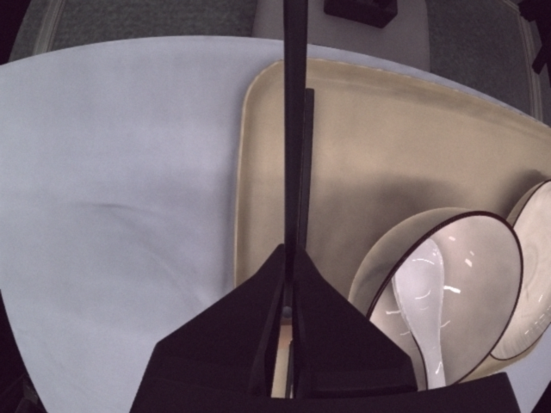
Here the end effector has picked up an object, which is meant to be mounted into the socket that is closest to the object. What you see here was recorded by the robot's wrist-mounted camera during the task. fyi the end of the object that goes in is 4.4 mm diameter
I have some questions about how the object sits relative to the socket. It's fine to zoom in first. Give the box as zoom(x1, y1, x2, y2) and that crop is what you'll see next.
zoom(230, 250, 330, 350)
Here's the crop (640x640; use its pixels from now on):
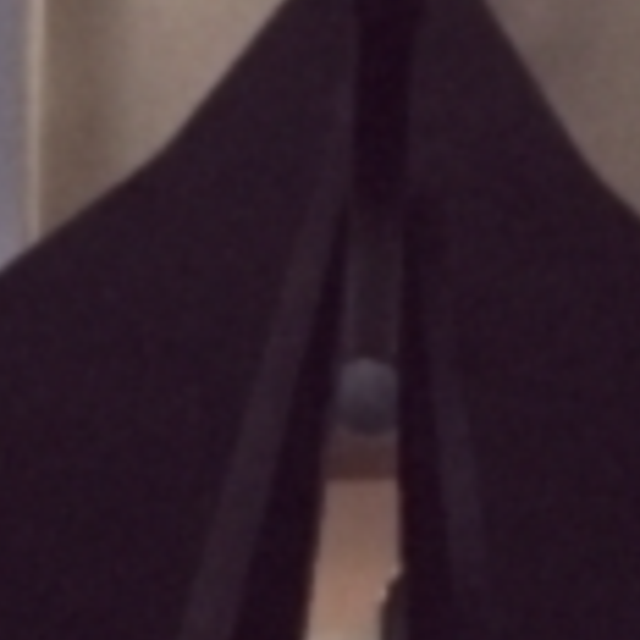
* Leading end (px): [373, 341]
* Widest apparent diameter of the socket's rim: 86 px
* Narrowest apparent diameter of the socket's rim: 74 px
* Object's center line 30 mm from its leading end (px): [383, 119]
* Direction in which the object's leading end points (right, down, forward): [0.02, 0.75, 0.66]
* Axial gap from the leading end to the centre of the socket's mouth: 3.9 mm
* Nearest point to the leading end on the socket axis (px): [375, 375]
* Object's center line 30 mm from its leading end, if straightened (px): [439, 120]
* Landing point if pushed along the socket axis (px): [366, 364]

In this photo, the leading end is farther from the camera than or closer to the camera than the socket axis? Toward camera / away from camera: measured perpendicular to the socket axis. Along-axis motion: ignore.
Farther

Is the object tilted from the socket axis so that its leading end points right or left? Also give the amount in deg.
Right, 7 degrees
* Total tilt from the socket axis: 7 degrees
